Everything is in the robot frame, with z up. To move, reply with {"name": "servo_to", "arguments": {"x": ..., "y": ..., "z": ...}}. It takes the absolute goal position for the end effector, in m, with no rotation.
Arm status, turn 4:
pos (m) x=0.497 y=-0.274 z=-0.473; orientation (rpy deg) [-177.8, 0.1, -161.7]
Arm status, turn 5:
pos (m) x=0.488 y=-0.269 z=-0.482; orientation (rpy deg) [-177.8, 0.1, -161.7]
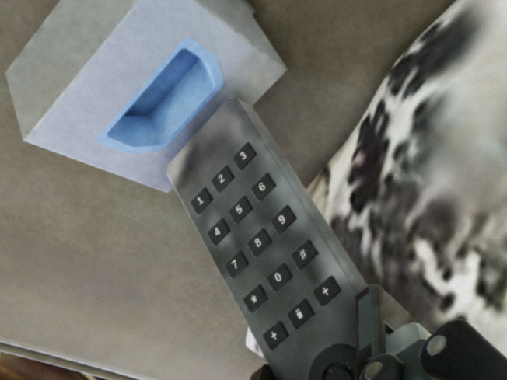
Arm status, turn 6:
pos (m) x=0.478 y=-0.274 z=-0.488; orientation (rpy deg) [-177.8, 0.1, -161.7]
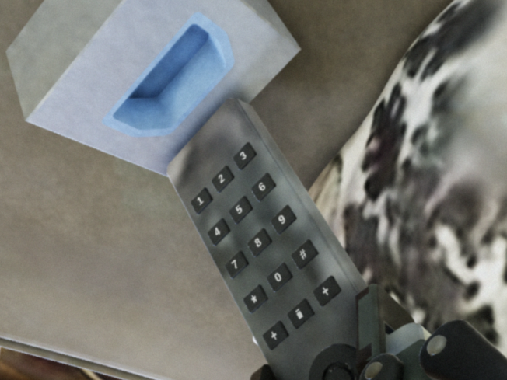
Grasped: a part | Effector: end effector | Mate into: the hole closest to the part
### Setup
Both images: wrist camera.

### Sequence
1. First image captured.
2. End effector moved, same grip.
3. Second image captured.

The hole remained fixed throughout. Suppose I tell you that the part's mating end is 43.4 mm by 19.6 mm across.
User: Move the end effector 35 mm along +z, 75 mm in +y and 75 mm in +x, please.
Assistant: {"name": "servo_to", "arguments": {"x": 0.553, "y": -0.199, "z": -0.453}}
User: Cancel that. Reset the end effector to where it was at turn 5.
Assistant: {"name": "servo_to", "arguments": {"x": 0.488, "y": -0.269, "z": -0.482}}
